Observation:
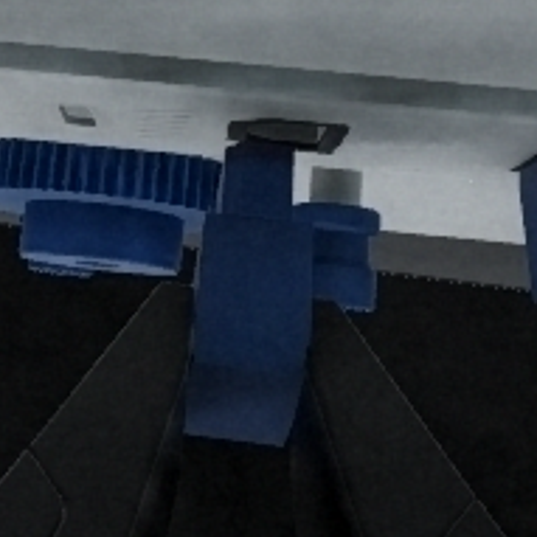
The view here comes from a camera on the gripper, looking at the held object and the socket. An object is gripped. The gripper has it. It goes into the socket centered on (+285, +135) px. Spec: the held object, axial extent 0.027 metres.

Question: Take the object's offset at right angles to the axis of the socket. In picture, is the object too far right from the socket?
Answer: No

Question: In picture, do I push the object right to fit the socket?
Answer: Yes

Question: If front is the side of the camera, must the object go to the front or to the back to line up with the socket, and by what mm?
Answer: To the back, 10.5 mm.

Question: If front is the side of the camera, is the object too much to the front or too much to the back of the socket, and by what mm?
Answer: Too much to the front, 10.5 mm.

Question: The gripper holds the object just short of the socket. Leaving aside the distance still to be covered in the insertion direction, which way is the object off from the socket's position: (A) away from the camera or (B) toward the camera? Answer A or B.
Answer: B

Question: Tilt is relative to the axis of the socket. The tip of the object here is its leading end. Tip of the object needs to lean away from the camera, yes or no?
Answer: No

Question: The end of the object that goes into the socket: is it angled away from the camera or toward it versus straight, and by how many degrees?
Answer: Away from the camera, 21°

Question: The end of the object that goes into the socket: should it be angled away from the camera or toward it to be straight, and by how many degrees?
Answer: Toward the camera, 21°
